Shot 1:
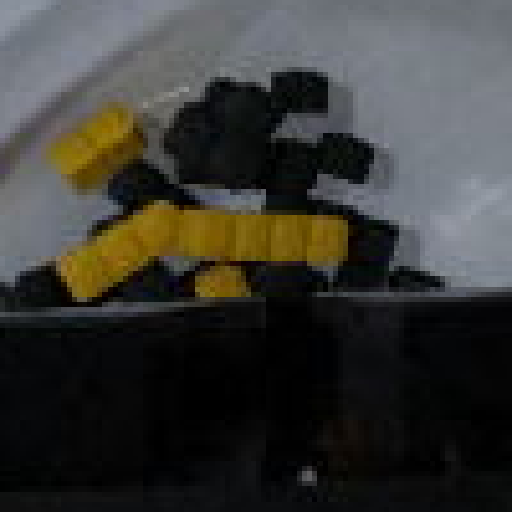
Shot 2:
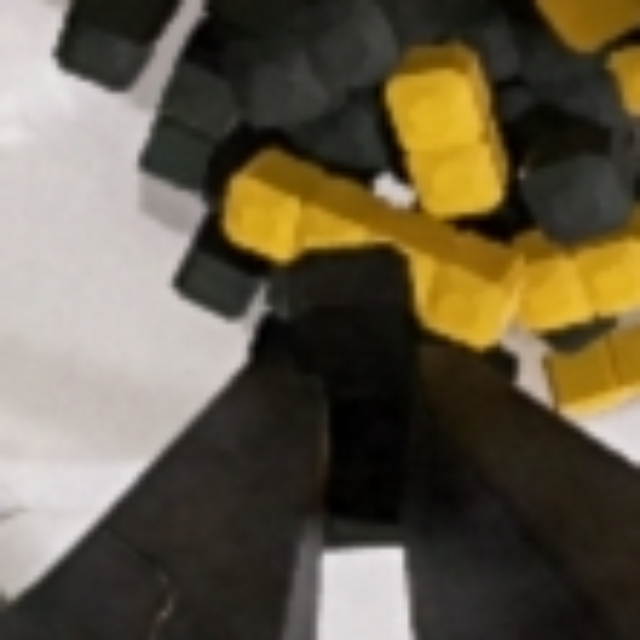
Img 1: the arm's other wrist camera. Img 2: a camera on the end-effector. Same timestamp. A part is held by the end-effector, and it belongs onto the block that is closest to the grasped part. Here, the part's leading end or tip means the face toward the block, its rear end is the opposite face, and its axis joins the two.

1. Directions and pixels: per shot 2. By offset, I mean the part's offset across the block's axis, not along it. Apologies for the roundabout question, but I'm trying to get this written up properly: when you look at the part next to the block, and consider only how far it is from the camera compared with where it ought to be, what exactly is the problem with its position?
It's too far from the camera
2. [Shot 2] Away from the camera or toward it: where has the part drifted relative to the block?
Away from it
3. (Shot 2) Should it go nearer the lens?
Yes
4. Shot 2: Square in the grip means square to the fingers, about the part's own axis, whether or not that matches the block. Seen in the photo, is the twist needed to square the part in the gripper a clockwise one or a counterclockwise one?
It's a clockwise twist.
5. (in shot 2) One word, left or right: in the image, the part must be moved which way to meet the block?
right
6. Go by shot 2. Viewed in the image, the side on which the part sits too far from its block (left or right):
Left
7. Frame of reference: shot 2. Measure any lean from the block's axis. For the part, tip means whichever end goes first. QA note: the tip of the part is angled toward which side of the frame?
Left
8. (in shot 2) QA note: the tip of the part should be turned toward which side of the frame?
Right
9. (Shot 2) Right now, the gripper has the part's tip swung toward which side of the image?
Left
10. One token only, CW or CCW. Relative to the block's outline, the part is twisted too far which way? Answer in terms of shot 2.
CW
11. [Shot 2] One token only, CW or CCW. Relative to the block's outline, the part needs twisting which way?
CCW
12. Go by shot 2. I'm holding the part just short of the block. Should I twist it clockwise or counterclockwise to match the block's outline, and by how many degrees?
Counterclockwise, 15.2 degrees.
